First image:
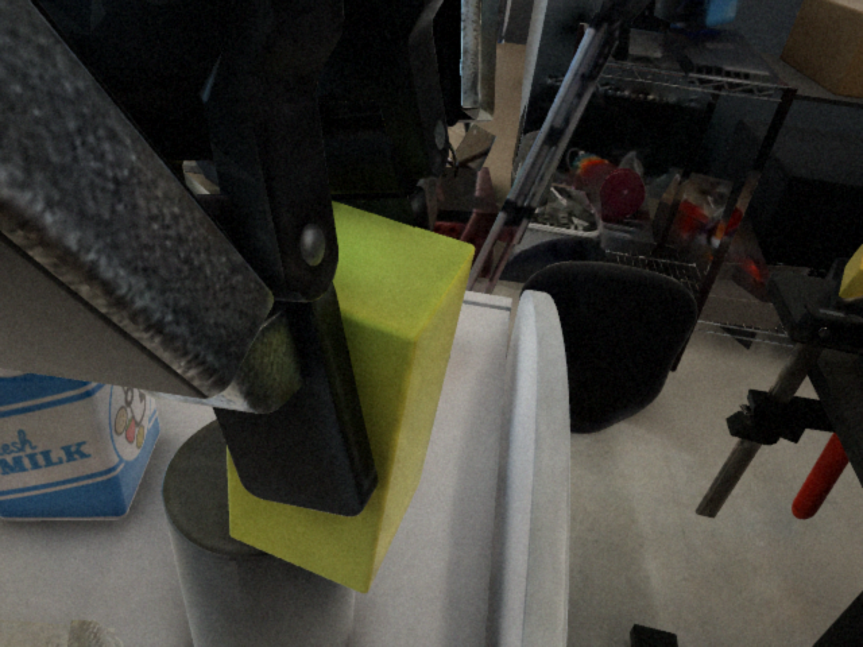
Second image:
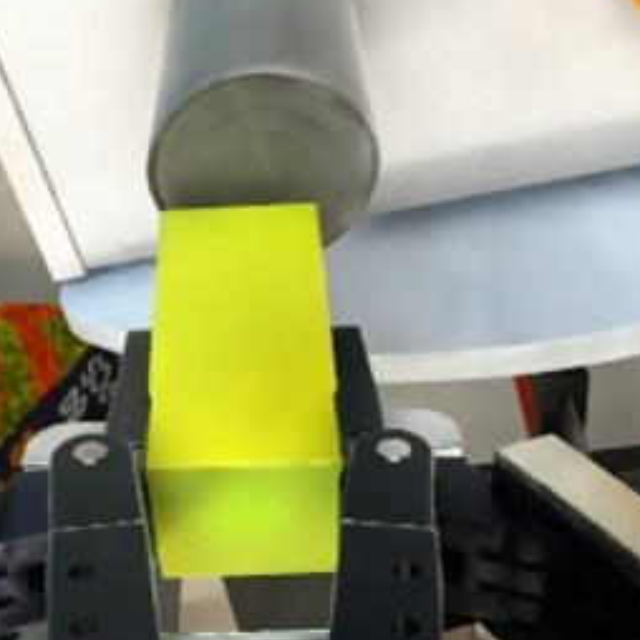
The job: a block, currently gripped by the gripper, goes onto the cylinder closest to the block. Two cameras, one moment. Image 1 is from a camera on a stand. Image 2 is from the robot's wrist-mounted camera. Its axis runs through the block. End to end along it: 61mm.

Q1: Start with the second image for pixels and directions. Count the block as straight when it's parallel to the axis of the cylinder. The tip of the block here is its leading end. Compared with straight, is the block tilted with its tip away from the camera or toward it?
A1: It's tilted with its tip toward the camera.
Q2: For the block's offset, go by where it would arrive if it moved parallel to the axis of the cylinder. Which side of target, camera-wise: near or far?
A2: Far.
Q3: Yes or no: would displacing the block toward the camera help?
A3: Yes
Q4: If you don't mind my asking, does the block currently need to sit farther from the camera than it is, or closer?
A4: closer
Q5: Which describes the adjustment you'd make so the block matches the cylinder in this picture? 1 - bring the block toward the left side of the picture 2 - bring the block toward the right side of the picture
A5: 2
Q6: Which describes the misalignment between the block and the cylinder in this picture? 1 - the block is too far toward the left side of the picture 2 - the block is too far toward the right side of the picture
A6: 1
